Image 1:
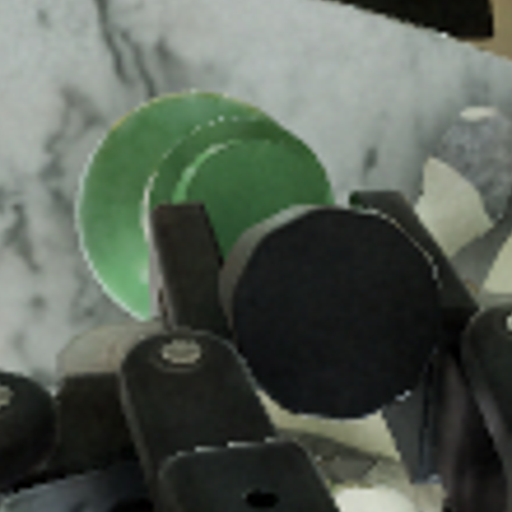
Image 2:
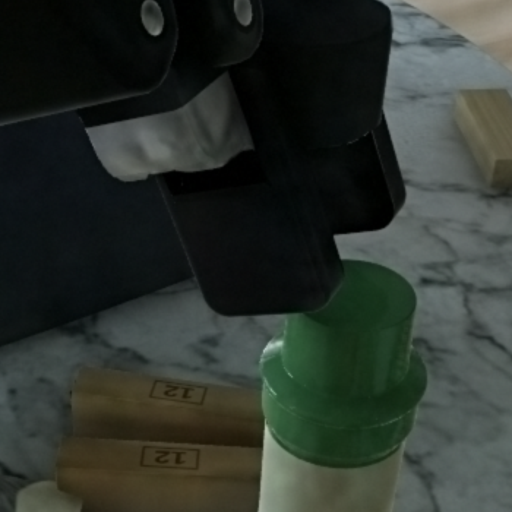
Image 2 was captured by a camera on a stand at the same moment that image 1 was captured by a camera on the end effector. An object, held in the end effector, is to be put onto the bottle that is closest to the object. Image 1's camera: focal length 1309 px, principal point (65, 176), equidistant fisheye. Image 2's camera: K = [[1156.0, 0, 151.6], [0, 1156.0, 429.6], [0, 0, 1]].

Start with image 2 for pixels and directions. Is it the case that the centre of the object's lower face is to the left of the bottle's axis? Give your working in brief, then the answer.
Leading end at (302, 113), bottle at (353, 293)
Gap along the axis ≈ 29.1 mm
Pushed straight on, it lands at (288, 280)
Its miss has a component of 65.7 px left
Scale that way ≈ 6.29 px/mm
Offset = 65.7 / 6.29 = 10.4 mm
Final answer: Yes
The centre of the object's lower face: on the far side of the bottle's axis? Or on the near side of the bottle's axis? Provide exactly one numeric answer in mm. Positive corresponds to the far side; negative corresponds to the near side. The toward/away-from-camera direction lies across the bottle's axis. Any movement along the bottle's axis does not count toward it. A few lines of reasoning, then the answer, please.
Leading end at (302, 113), bottle at (353, 293)
Gap along the axis ≈ 29.1 mm
Pushed straight on, it lands at (288, 280)
Its miss has a component of 7.3 px to the far side
Scale that way ≈ 3.56 px/mm
Offset = 7.3 / 3.56 = 2.1 mm
Final answer: 2.1
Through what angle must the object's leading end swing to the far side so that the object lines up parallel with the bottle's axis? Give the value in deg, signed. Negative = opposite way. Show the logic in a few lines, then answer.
If it were straight, the object would be seen about 64° from end-on
It's seen about 64° from end-on
Its back end leans 64 - 64 = 0°
Final answer: 0
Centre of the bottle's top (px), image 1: (256, 213)
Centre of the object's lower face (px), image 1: (311, 305)
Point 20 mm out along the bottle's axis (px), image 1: (279, 213)
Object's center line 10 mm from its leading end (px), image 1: (329, 313)
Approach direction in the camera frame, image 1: [0.01, 0.03, 1.00]
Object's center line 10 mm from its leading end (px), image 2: (307, 46)
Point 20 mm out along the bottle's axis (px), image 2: (367, 182)
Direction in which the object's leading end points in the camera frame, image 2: [0.02, 0.74, 0.67]
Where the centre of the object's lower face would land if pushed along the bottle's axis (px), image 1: (273, 290)
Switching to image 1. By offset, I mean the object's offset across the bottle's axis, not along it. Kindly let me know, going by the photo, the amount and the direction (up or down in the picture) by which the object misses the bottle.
Down, 10.4 mm
